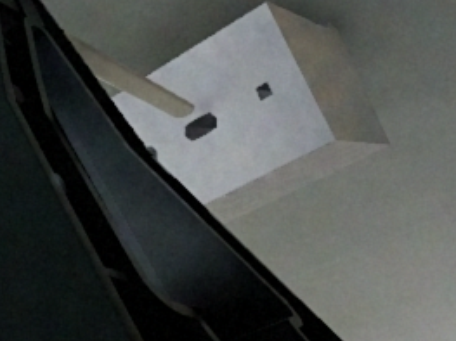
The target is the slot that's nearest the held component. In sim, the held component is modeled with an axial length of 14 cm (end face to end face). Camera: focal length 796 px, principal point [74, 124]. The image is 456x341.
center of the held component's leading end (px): [188, 113]
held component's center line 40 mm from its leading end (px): [95, 62]
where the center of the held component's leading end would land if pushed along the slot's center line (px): [195, 114]
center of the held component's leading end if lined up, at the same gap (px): [193, 126]

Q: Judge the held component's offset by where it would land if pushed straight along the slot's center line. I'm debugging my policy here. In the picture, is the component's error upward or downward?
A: Upward

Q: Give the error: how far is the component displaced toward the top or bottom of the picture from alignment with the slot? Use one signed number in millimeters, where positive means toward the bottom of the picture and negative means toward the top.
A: -3 mm

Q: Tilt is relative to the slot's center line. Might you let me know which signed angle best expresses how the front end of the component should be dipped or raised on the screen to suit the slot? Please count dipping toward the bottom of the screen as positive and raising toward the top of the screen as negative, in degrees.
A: -11.2°

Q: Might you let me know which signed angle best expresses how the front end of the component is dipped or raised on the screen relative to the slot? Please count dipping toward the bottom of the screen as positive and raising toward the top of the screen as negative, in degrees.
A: +11.2°

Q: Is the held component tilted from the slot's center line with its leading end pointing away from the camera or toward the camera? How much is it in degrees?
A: toward, 1.4°
